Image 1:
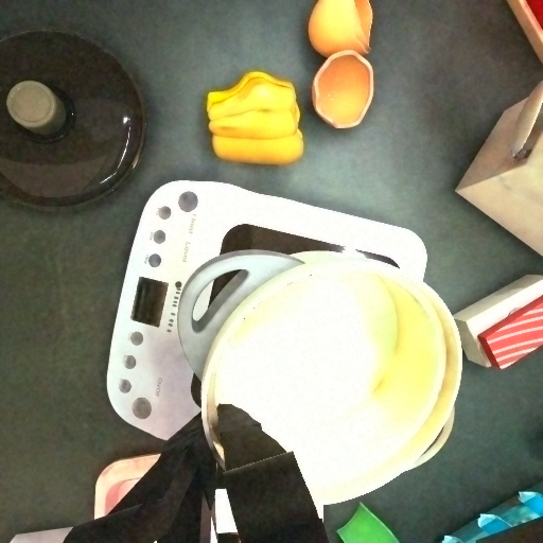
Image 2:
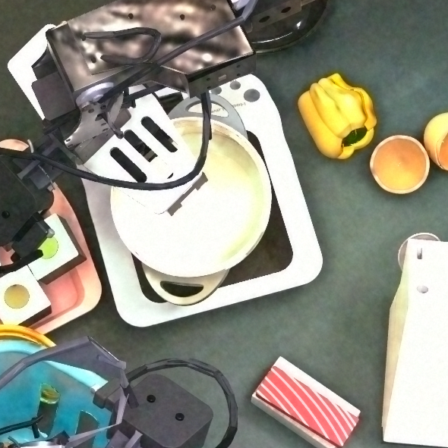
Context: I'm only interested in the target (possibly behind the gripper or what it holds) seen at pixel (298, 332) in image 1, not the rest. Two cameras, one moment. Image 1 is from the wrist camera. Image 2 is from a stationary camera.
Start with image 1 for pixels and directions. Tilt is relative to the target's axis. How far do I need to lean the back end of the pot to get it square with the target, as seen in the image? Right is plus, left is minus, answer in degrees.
-6°
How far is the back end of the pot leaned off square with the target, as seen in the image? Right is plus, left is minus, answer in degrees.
6°
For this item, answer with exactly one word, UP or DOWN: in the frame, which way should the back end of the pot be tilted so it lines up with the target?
UP
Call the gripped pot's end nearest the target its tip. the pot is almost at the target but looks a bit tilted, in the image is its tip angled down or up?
its tip is angled up.
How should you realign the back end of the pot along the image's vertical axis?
Tilt it up
